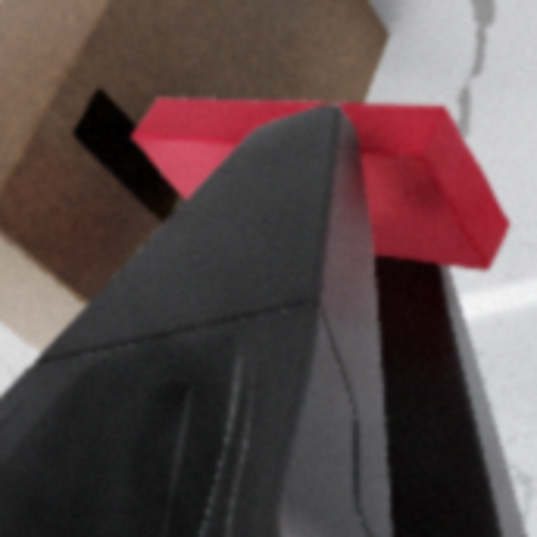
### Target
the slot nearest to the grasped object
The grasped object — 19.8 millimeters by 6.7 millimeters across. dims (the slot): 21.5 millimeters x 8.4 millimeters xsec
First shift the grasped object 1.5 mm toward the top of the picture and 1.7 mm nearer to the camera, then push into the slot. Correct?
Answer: Not yet. That move goes the wrong way. Tilt the grasped object's tail end 5° toward the top of the picture and 5° further from the camera, pivoting on its leading end. Turn it 4° anticlockwise, as seen from its tail end. Shift the grasped object 1.5 mm toward the top of the picture and 1.7 mm further from the camera. Then push it straight in.
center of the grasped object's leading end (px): [183, 165]
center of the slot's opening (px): [132, 157]
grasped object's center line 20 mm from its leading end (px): [297, 176]
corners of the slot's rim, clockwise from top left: [98, 86], [186, 177], [164, 224], [71, 134]
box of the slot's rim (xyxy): [71, 86, 186, 224]
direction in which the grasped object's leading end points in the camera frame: [-0.75, -0.05, 0.66]
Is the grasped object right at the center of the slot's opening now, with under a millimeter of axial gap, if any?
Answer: no
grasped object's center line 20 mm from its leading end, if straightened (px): [307, 160]
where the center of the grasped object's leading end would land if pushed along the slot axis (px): [124, 168]
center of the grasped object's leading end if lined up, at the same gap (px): [191, 154]
